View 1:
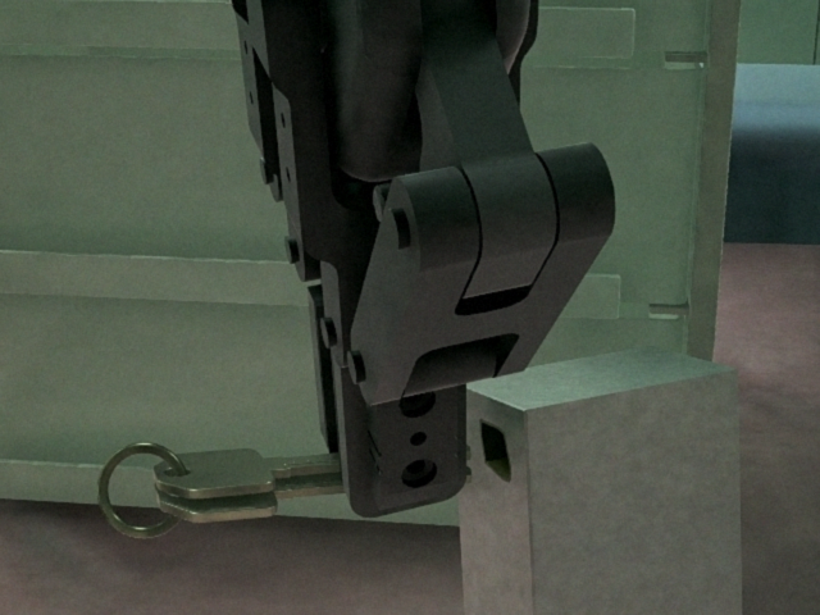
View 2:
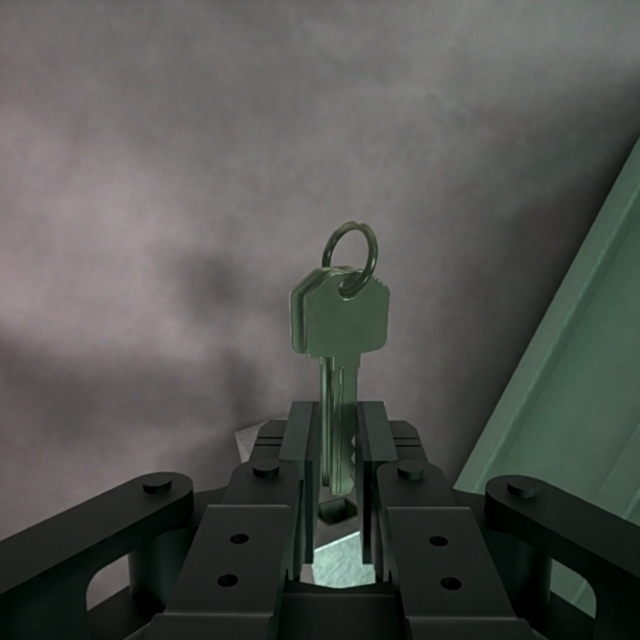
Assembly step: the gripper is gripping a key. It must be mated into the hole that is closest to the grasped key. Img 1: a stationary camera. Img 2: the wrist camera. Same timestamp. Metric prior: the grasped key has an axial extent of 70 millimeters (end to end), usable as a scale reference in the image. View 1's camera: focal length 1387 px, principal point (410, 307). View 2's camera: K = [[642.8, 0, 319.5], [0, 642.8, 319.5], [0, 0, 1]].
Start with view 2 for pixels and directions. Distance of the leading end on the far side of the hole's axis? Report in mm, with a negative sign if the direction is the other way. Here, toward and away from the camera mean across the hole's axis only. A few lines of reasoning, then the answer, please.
View 2: leading end at (335, 490), hole at (335, 510)
View 1: leading end at (471, 462), hole at (495, 450)
Let g be the gap along the axis, d the offset away from view 2's camera, and s the offset to the right in view 2
s ≈ 1.0 mm
In view 2 it looks 4.9 mm out along the axis: 0.79 g + 0.62 d = 4.9
In view 1 it looks 1.2 mm across the axis (down is positive): 0.8 d - 0.6 s = 1.2
Solving: g = 4.4 mm, d = 2.2 mm
Final answer: 2.2
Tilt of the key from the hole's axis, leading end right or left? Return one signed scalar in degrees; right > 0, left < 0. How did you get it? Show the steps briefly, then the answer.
Leading end at (335, 490)
50 mm back along its center line: (338, 310)
If it were straight, that would be at (306, 311)
The difference has a component of 32.3 px right
At about 4.36 px/mm, that's 32.3 / 4.36 = 7.4 mm
Its back end leans asin(7.4 / 50) = 9° that way, so its leading end points left
Final answer: -9
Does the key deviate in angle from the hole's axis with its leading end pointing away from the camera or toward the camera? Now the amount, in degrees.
Away, 1°
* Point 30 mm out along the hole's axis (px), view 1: (352, 479)
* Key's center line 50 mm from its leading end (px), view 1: (212, 484)
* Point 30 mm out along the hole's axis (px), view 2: (318, 409)
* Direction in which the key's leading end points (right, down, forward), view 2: [0.00, 0.92, 0.38]
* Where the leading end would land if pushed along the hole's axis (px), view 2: (338, 504)
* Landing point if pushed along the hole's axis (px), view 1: (491, 457)
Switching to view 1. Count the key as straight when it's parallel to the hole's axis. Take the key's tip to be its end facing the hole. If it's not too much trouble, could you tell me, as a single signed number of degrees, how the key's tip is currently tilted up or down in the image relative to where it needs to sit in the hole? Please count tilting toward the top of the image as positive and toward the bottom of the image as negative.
-6°
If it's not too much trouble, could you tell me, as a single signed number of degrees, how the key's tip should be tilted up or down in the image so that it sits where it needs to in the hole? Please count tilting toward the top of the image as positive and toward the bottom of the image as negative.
+6°
